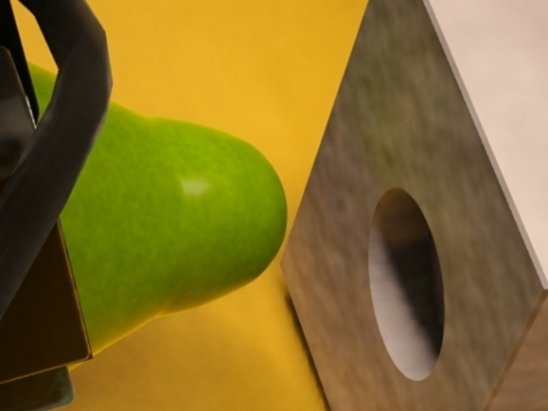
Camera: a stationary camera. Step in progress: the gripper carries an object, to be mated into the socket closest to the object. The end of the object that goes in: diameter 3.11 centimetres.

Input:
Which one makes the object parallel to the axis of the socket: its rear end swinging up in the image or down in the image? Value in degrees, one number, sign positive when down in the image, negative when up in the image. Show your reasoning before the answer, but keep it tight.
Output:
Leading end at (277, 209)
30 mm back along its center line: (127, 218)
If it were straight, that would be at (124, 228)
The difference has a component of 9.3 px up in the image
At about 5.47 px/mm, that's 9.3 / 5.47 = 1.7 mm
Its rear end leans asin(1.7 / 30) = 3° that way, so its leading end points down in the image
So: 3
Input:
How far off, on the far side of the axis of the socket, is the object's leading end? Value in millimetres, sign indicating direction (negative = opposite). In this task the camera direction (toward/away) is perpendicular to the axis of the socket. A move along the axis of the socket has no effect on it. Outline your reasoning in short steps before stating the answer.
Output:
Leading end at (277, 209), socket at (405, 284)
Gap along the axis ≈ 16.4 mm
Pushed straight in, it lands at (358, 199)
Its miss has a component of 35.6 px farther from the camera
Scale that way ≈ 1.96 px/mm
Offset = 35.6 / 1.96 = 18.2 mm
So: 18.2
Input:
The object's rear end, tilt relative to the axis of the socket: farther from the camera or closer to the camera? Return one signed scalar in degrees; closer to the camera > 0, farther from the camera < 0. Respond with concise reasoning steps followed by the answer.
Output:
Leading end at (277, 209)
30 mm back along its center line: (127, 218)
If it were straight, that would be at (124, 228)
The difference has a component of 3.2 px closer to the camera
At about 1.45 px/mm, that's 3.2 / 1.45 = 2.2 mm
Its rear end leans asin(2.2 / 30) = 4° that way, so its leading end points farther from the camera
So: 4
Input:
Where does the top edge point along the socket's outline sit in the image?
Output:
(392, 187)
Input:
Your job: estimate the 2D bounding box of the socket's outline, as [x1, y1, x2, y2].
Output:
[368, 188, 444, 380]
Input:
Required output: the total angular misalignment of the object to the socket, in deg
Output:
5 degrees
